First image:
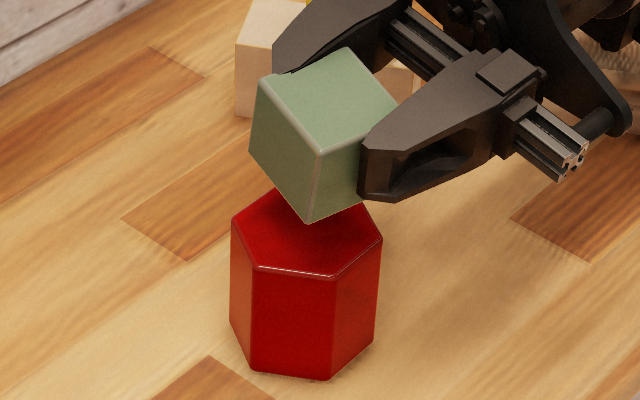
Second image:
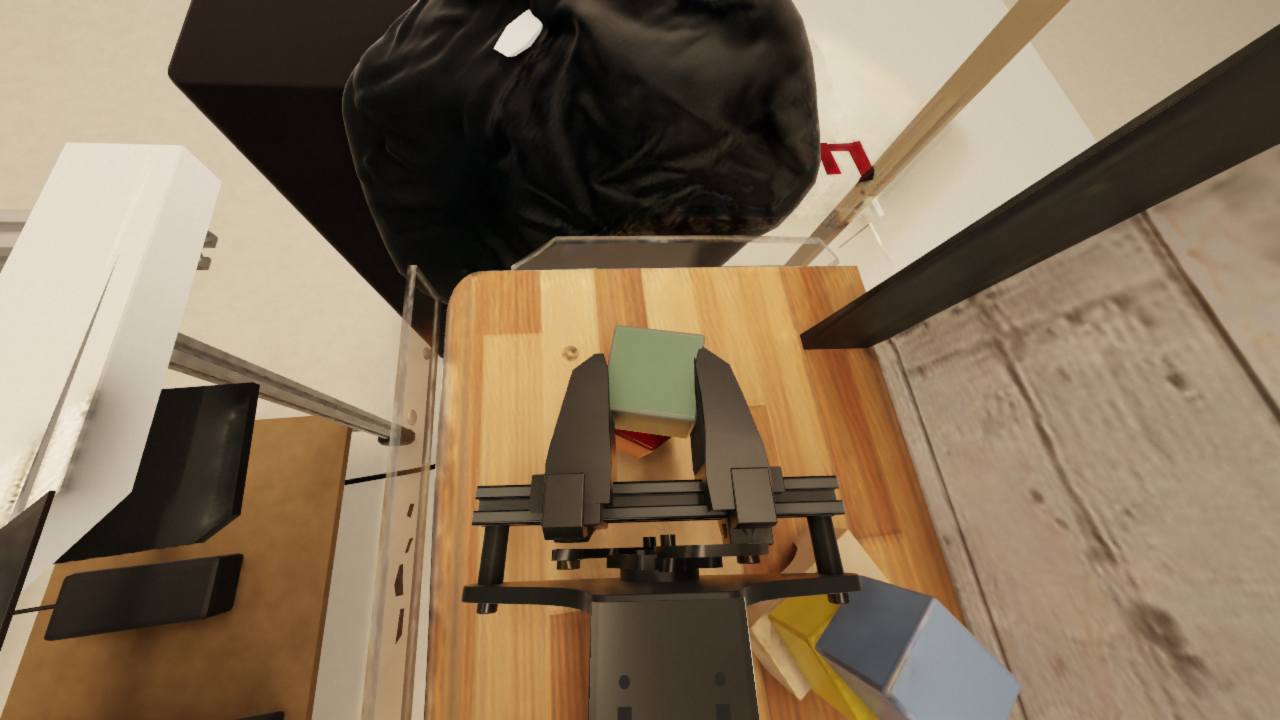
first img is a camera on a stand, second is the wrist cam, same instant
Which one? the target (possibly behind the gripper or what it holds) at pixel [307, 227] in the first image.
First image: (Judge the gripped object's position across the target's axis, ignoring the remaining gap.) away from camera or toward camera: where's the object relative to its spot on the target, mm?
away from camera, 2.4 mm
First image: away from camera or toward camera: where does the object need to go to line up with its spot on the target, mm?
toward camera, 2.4 mm
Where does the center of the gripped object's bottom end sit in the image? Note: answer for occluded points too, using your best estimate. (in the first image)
(319, 170)
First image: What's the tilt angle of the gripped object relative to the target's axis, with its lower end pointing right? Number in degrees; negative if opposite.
-6.1
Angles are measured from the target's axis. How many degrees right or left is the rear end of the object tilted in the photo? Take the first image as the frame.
6.1° right.
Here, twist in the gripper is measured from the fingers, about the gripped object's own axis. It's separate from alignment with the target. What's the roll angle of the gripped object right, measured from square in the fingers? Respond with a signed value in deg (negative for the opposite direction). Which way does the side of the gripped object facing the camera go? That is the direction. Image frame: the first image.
-10.1
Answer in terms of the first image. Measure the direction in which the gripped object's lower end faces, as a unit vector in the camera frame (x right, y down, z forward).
[-0.14, 0.64, 0.75]
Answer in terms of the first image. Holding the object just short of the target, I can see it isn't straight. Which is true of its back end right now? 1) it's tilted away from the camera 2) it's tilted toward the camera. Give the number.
2
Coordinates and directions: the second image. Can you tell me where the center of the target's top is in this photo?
(646, 399)
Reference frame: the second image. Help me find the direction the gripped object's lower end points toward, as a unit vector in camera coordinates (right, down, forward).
[0.04, 0.38, 0.92]
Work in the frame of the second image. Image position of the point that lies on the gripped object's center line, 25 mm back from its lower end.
(652, 373)
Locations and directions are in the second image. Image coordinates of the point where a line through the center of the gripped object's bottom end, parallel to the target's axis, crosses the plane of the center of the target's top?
(646, 407)
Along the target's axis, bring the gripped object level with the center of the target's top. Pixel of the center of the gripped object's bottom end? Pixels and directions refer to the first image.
(317, 221)
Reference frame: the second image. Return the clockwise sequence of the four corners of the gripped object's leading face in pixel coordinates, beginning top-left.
(621, 356), (696, 365), (688, 439), (608, 428)
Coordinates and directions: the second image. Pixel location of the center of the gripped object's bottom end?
(653, 396)
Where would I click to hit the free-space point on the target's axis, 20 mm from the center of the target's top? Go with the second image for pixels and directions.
(654, 385)
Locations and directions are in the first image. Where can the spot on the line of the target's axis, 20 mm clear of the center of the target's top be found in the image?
(310, 170)
